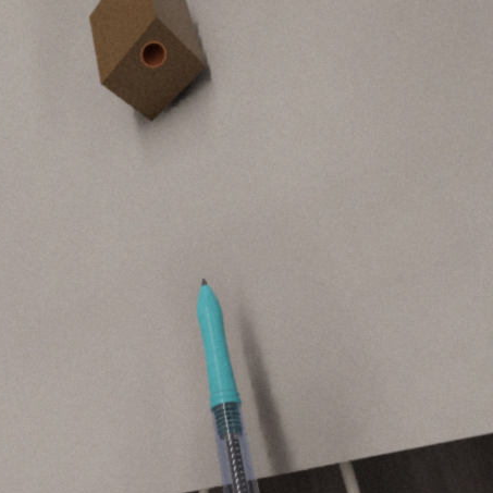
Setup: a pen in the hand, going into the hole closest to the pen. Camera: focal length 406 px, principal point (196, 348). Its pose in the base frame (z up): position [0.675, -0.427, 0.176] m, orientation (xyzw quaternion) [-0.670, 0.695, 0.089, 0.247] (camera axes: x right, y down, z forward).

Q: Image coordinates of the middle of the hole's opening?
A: (153, 54)

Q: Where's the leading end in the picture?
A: (203, 278)

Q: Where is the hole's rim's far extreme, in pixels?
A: (156, 65)

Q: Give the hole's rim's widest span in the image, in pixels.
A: 23 px

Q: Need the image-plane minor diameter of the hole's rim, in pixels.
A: 22 px

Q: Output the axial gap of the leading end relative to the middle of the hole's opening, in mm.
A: 141.2 mm

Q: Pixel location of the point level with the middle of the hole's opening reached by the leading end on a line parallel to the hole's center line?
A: (146, 38)

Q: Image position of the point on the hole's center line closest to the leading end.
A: (209, 287)

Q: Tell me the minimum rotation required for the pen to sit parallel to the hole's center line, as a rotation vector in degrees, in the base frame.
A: [3, -11, -1]

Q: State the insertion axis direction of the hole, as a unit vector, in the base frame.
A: [0.97, 0.25, 0.00]

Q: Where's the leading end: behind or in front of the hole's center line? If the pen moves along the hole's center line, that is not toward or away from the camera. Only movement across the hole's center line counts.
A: in front

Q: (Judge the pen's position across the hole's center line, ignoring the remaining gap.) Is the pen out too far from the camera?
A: No

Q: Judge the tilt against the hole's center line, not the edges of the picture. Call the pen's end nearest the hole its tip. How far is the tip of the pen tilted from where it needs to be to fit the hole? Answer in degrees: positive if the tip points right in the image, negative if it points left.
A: +3°

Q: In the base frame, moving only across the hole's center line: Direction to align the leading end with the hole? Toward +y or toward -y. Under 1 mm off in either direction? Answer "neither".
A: +y

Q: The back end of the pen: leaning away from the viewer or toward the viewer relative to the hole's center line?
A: toward

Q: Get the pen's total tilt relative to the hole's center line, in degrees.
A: 11 degrees
